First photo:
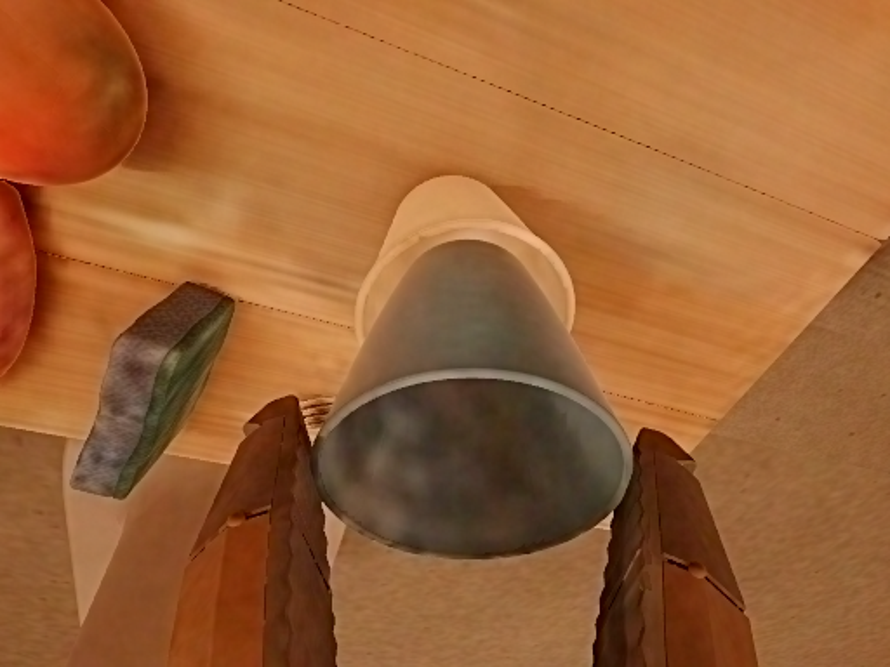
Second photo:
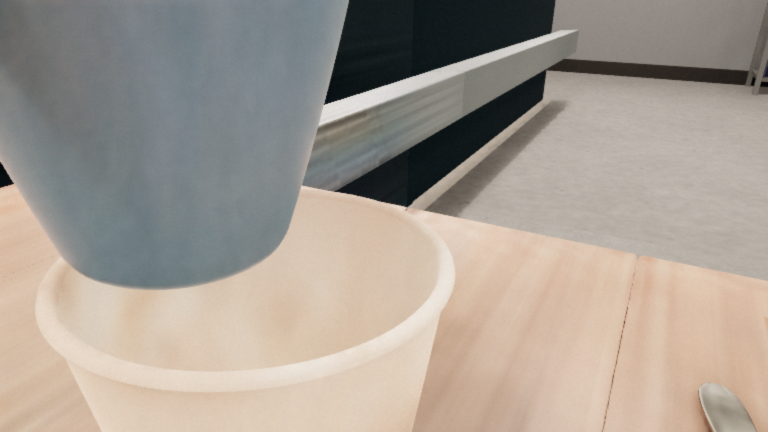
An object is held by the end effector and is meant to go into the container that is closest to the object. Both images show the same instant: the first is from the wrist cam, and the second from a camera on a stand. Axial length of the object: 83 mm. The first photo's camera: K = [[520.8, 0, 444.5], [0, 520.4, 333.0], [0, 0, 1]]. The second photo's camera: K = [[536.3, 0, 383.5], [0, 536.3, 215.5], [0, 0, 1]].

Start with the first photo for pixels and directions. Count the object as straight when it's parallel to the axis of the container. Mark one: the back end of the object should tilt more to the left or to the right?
right
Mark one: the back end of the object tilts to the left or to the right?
left
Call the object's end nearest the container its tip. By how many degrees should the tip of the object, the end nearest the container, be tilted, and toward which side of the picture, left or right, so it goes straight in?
5.9° to the left
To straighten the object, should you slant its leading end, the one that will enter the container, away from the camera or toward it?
away
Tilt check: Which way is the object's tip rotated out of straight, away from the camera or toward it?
The tip is rotated 3.4° toward the camera.
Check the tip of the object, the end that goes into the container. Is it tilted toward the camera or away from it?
Toward the camera
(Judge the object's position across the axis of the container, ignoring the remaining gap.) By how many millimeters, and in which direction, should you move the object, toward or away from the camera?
17.9 mm away from the camera
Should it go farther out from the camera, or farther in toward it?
Farther out from the camera, 17.9 mm.
